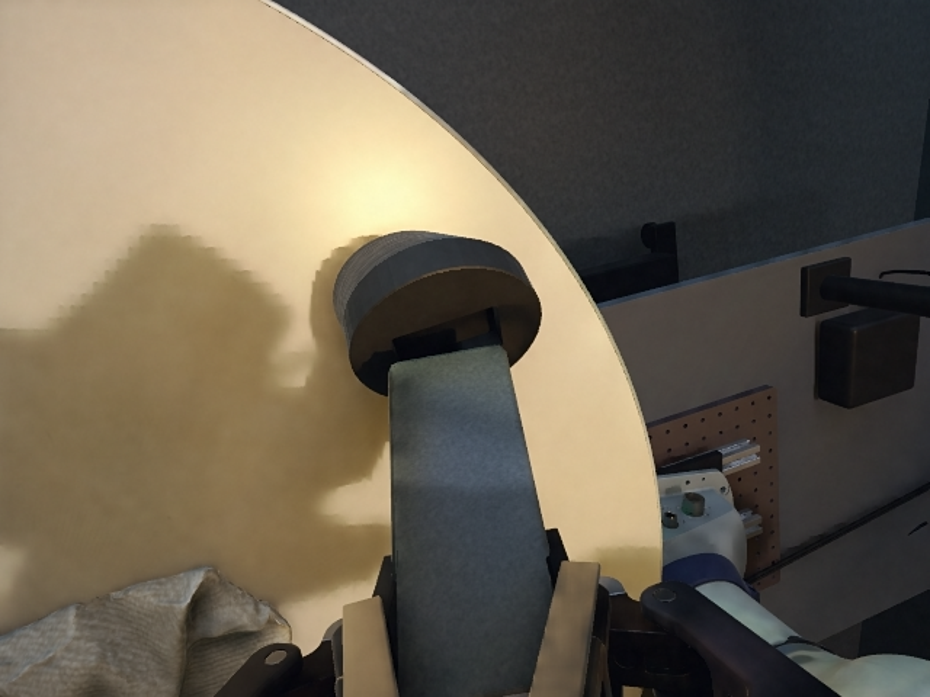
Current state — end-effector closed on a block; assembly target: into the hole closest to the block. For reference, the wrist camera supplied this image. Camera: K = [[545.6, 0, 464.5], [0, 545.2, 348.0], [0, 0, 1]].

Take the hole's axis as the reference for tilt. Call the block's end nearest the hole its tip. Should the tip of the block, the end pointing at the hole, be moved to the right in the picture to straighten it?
No

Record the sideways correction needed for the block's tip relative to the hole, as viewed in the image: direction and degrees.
Left, 9°

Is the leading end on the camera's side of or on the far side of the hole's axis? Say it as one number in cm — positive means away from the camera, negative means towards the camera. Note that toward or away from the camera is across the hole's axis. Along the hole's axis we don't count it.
-0.78

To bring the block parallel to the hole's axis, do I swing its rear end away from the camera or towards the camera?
away

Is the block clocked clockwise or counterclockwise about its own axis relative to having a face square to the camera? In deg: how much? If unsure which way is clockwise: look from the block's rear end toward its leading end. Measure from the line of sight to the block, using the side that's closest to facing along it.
counterclockwise, 4 degrees

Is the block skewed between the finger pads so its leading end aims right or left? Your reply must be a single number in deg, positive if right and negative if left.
0

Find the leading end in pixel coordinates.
[451, 373]

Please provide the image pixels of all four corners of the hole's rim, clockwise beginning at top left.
[389, 340], [497, 305], [503, 345], [405, 377]

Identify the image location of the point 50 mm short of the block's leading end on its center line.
[463, 473]

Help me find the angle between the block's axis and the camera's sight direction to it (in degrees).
49 degrees

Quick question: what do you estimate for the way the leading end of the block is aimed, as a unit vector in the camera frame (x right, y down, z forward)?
[-0.11, -0.72, 0.69]

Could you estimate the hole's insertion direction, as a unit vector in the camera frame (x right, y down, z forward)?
[-0.28, -0.75, 0.60]

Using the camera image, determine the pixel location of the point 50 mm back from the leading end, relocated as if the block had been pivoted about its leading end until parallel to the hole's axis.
[486, 474]

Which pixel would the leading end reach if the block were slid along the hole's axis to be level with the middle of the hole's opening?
[438, 335]
